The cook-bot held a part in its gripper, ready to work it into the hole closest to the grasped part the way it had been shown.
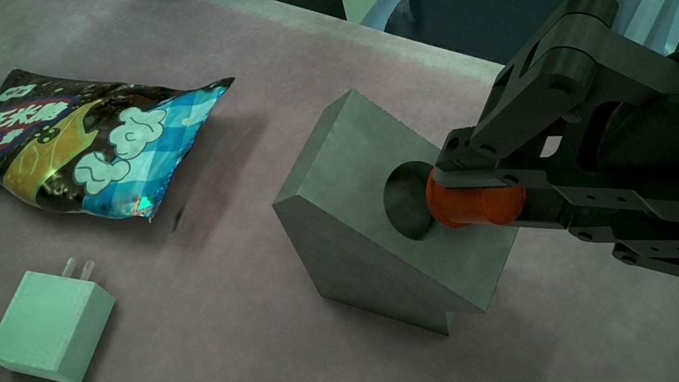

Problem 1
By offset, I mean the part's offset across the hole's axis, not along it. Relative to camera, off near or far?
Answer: Far
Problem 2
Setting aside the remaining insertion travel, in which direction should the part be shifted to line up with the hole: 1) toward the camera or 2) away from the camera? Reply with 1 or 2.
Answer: 1
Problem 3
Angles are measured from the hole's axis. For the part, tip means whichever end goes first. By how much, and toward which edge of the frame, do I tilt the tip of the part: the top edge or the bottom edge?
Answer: 14° toward the bottom edge
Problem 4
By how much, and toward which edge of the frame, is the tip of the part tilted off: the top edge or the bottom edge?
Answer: 14° toward the top edge
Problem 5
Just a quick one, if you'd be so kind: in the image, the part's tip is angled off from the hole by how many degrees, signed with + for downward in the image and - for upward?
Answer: -14°
